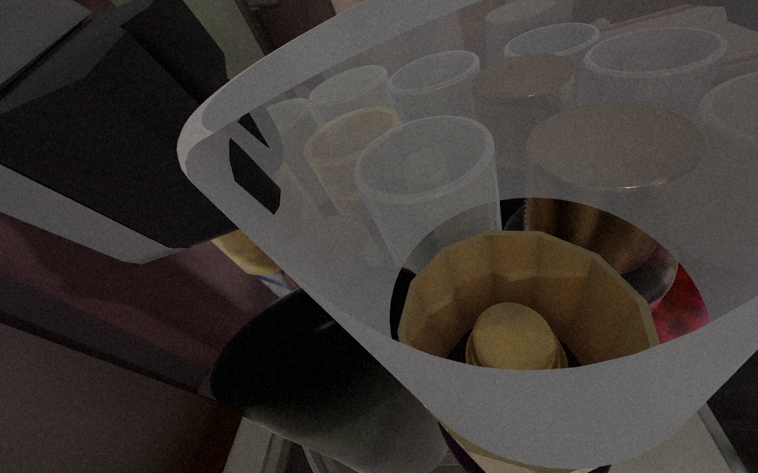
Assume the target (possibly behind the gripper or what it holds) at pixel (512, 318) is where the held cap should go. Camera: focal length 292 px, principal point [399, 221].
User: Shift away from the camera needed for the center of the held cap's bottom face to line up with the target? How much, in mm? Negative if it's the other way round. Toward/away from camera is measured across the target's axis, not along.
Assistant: -3.4

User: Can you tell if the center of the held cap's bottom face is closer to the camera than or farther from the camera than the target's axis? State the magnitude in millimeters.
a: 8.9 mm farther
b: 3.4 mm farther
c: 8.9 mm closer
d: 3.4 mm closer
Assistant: b

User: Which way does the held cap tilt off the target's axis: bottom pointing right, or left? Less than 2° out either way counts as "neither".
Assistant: right

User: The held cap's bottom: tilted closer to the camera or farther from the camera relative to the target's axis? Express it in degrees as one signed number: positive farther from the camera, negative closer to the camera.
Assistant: -1

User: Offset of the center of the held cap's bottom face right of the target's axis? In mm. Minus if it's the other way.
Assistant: 1.0

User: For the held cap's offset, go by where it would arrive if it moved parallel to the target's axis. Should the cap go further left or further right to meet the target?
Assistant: left

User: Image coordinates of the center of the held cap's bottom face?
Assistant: [517, 291]

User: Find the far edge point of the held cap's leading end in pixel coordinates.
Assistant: [516, 198]

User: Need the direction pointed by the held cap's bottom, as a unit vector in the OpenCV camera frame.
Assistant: [0.35, 0.69, 0.64]

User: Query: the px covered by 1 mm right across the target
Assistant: 6.0

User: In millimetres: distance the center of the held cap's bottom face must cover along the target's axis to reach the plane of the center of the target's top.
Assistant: 3.8 mm

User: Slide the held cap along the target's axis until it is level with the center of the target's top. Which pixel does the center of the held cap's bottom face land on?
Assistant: [517, 301]

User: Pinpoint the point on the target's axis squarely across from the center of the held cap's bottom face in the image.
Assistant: [511, 308]
